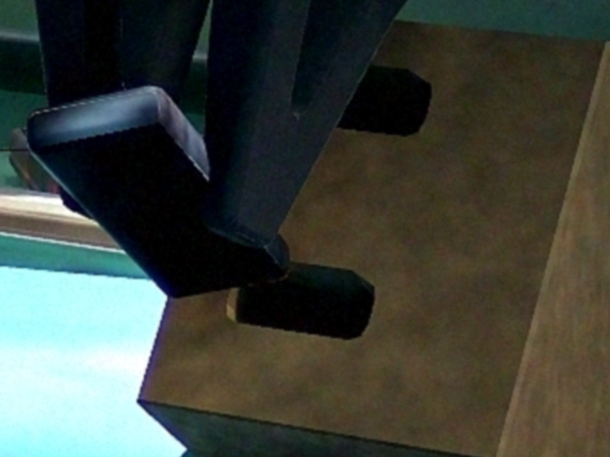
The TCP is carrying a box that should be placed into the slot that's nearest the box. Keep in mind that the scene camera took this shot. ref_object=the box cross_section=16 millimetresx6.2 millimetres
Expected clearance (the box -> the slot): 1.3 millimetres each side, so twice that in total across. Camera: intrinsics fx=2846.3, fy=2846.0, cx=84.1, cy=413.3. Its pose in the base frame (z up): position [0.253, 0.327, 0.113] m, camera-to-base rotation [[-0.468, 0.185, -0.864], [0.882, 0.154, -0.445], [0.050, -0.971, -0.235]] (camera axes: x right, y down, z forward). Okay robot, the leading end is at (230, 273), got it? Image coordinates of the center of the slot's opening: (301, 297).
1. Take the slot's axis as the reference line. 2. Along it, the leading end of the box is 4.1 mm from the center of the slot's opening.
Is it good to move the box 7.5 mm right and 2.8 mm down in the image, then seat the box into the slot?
No. Turn the box 19° clockwise, as seen from its rear end. Then make that move, and slide it straight in.
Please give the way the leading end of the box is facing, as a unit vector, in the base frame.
[-0.87, -0.02, -0.50]
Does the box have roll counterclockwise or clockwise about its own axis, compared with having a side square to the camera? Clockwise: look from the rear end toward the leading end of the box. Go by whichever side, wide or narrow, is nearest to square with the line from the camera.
Clockwise
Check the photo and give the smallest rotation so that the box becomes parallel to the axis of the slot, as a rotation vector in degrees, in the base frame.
[0, 0, -1]
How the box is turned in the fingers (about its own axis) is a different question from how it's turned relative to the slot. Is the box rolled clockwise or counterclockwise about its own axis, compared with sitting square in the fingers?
Counterclockwise
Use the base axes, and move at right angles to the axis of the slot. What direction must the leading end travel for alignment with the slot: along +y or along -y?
+y
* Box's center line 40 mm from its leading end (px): (110, 138)
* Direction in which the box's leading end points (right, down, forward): [0.37, 0.32, 0.87]
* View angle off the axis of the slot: 29°
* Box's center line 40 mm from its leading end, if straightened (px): (106, 135)
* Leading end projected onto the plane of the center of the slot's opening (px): (241, 285)
